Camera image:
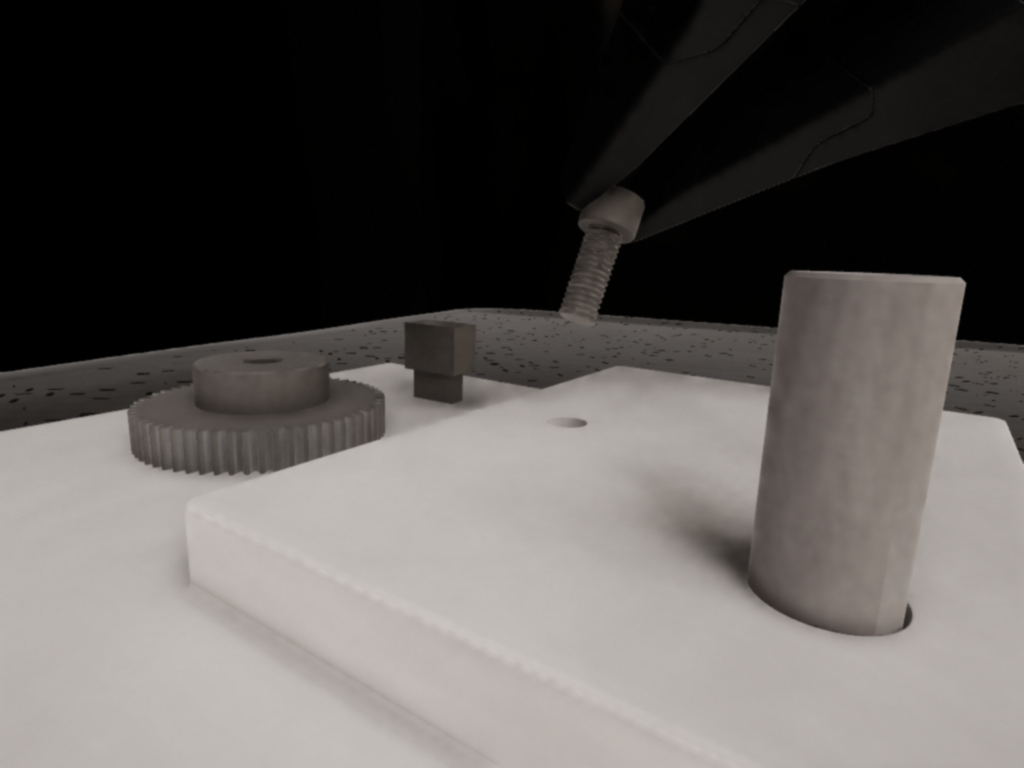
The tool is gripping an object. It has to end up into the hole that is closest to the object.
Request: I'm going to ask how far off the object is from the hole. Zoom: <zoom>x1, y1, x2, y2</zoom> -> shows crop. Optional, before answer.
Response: <zoom>380, 110, 770, 500</zoom>
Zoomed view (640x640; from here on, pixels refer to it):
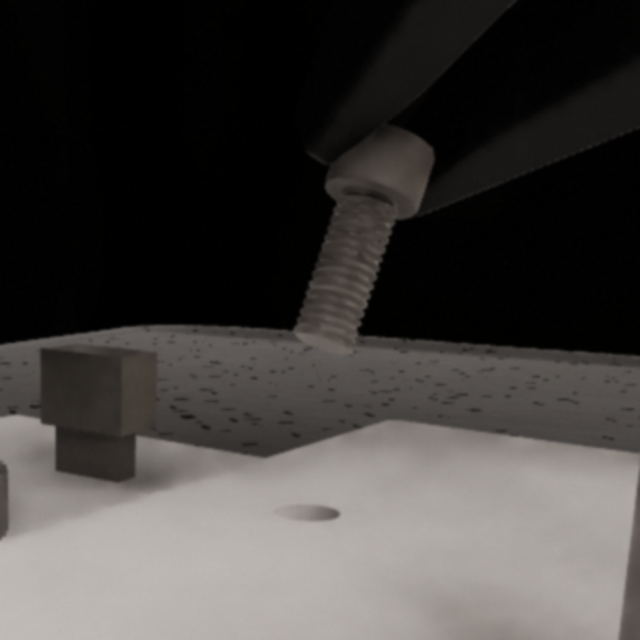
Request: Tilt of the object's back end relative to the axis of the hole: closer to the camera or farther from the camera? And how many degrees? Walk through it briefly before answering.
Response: If it were straight, the object would be seen about 84° from end-on
It's seen about 102° from end-on
Its back end leans 102 - 84 = 18° farther from the camera, so its bottom points closer to the camera
Answer: 18 deg farther
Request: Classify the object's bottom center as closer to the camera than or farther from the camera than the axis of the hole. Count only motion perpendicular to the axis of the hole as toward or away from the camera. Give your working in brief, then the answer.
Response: Bottom at (321, 343), hole at (306, 511)
Gap along the axis ≈ 23.1 mm
Pushed straight in, it lands at (312, 514)
Its miss has a component of 2.5 px closer to the camera
Scale that way ≈ 1.97 px/mm
Offset = 2.5 / 1.97 = 1.3 mm
Answer: closer
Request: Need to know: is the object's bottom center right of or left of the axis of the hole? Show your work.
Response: Bottom at (321, 343), hole at (306, 511)
Gap along the axis ≈ 23.1 mm
Pushed straight in, it lands at (312, 514)
Its miss has a component of 6.6 px right
Scale that way ≈ 7.39 px/mm
Offset = 6.6 / 7.39 = 0.9 mm
Answer: right
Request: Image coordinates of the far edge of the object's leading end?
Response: (318, 349)
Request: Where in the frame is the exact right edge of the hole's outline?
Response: (339, 513)
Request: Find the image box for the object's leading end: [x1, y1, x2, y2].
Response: [292, 332, 351, 354]
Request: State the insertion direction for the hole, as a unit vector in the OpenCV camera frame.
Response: [-0.03, 0.98, 0.21]
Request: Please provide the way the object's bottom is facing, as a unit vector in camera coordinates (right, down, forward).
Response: [-0.32, 0.94, -0.07]
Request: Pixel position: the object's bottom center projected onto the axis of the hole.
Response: (315, 342)
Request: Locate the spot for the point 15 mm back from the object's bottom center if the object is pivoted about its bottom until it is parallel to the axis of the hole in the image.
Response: (328, 225)
